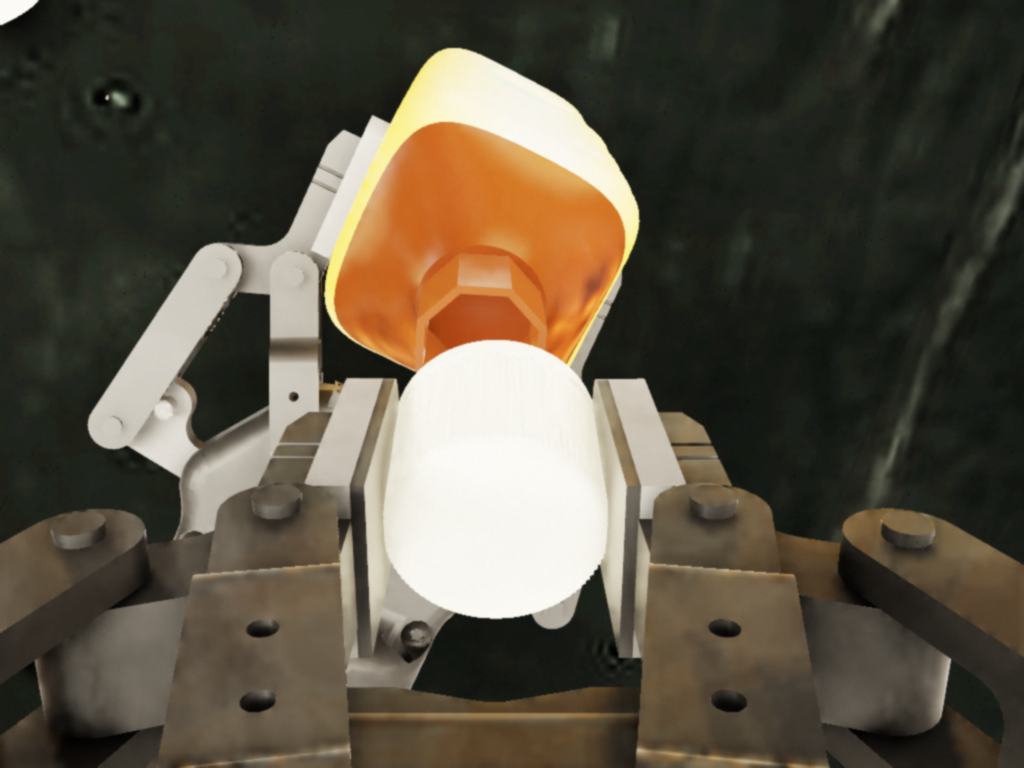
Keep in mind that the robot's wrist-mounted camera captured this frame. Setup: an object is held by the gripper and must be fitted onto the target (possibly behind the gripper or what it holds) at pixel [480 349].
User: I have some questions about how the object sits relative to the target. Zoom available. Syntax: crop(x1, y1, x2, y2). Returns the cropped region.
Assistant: crop(310, 220, 670, 580)
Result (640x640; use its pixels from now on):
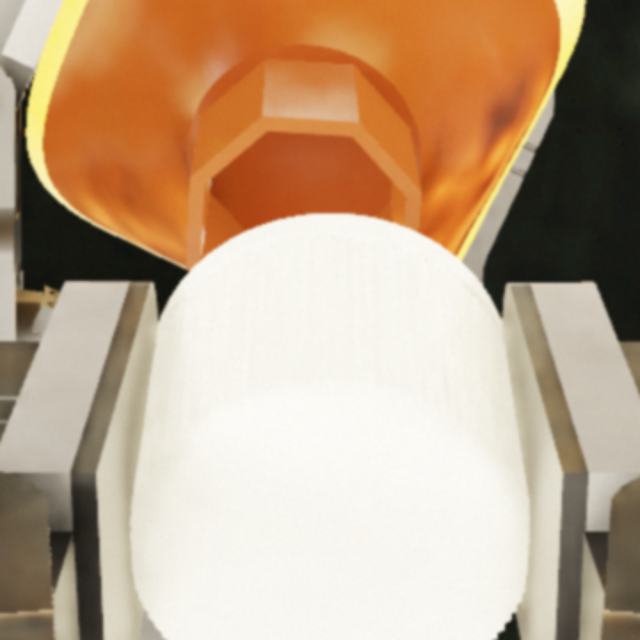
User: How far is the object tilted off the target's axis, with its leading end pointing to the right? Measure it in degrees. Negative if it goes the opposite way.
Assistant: 0
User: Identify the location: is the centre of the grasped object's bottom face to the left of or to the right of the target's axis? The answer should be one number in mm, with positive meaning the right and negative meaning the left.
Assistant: 2
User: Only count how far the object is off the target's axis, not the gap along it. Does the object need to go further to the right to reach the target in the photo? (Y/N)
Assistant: N
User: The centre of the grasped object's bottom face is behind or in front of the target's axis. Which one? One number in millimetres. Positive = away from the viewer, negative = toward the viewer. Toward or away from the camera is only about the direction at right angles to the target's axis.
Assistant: 2
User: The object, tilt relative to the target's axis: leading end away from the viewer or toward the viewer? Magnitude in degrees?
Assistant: 9 degrees toward
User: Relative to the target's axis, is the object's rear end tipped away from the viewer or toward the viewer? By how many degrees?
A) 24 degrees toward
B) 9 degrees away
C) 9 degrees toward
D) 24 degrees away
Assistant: B
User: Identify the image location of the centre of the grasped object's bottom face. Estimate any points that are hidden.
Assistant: [330, 370]
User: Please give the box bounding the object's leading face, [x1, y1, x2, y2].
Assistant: [152, 213, 508, 513]
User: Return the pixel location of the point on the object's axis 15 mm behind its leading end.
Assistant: [331, 476]
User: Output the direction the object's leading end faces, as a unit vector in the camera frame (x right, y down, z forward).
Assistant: [-0.02, -0.50, 0.87]
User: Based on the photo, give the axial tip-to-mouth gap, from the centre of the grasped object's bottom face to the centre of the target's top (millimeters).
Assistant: 28
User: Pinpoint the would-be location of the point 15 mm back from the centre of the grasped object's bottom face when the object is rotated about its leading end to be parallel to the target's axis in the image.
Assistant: [332, 449]
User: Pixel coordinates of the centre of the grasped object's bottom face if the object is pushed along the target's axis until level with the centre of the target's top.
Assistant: [327, 252]
